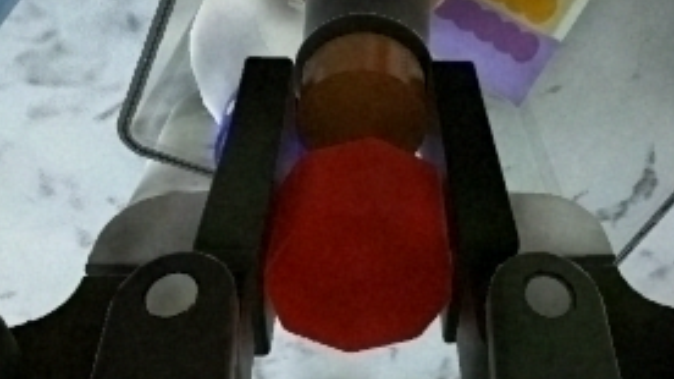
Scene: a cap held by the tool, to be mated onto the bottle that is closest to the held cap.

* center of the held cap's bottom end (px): (362, 209)
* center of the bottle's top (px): (362, 124)
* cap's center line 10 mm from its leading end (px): (362, 264)
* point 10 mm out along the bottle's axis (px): (361, 168)
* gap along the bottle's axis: 12.9 mm
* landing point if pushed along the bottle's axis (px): (363, 149)

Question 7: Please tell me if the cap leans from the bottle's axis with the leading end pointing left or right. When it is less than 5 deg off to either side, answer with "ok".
ok

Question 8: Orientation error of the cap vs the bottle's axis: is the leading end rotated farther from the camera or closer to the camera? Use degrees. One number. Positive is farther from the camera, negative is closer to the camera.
4

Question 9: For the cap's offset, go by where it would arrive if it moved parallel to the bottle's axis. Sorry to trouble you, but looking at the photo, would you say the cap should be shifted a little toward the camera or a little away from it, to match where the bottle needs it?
toward

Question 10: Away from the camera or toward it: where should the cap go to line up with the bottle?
Toward it
